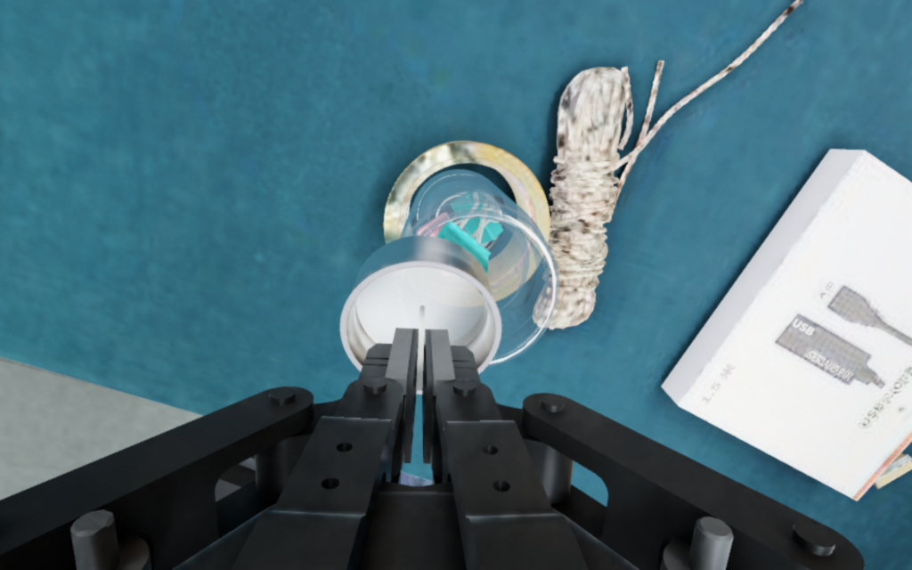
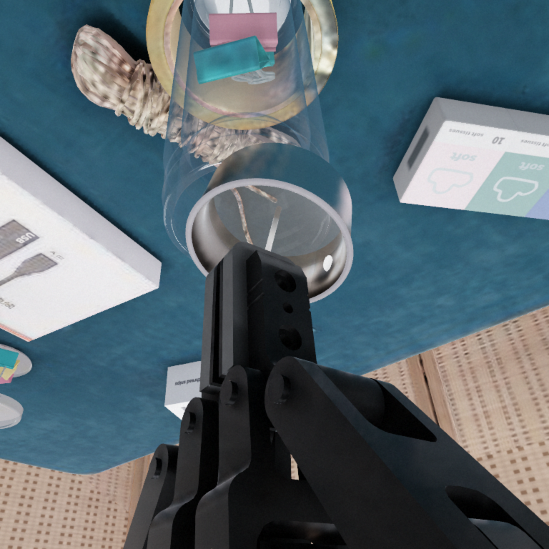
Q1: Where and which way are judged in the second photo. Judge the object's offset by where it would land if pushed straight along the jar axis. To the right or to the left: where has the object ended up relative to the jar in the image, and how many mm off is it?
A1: To the right, 10.9 mm
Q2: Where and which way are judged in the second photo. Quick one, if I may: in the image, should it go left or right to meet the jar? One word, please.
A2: left
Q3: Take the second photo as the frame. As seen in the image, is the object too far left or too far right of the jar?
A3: Too far right
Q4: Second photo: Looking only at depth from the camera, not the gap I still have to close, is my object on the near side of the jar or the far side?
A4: It's on the near side.
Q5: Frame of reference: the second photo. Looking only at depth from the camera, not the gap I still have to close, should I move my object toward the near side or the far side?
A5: Toward the far side.
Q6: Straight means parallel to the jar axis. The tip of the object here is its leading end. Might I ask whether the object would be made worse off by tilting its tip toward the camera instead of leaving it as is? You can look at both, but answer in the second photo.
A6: No
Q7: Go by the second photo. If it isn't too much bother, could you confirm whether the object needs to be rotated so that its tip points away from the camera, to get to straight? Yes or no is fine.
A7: No
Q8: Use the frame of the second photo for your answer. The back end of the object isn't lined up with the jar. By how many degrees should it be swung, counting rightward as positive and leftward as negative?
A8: +12.4°
